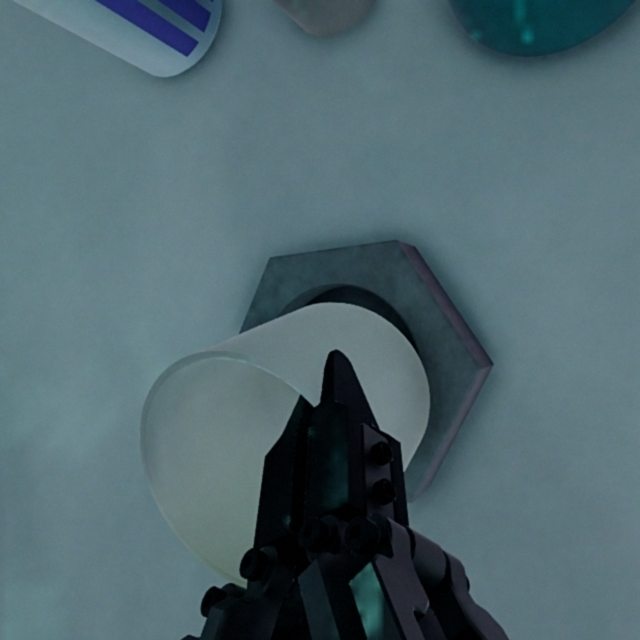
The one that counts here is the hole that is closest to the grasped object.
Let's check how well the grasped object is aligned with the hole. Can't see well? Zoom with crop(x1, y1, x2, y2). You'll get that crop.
crop(210, 170, 570, 530)
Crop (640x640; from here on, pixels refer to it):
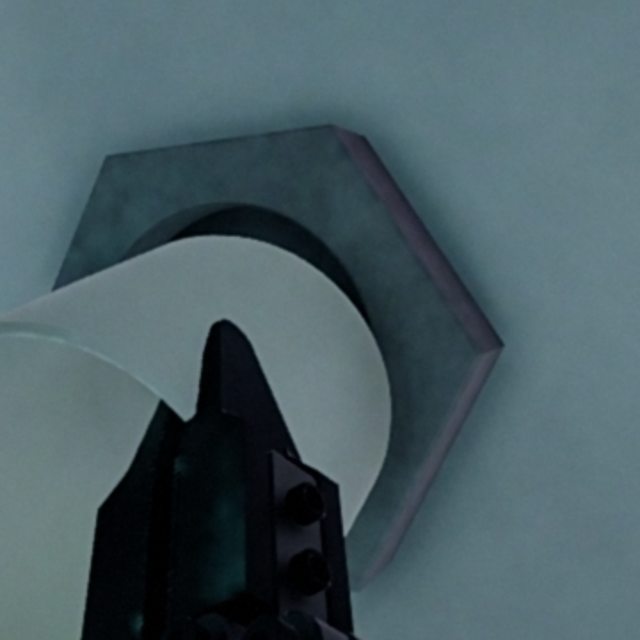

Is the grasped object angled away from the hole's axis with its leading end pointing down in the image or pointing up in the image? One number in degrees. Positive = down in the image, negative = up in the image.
-14

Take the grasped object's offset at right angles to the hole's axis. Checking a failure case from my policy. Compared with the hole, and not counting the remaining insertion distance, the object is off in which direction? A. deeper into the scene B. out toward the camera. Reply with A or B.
B

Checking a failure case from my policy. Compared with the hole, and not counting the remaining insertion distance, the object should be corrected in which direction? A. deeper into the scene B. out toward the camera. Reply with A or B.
A

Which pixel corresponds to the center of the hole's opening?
[222, 359]

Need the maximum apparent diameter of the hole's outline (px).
316

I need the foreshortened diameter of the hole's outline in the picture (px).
280

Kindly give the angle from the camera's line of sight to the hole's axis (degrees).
27

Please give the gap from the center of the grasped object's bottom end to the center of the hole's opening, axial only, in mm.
9.7

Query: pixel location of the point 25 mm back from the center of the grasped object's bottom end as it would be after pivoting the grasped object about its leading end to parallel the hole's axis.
[187, 400]
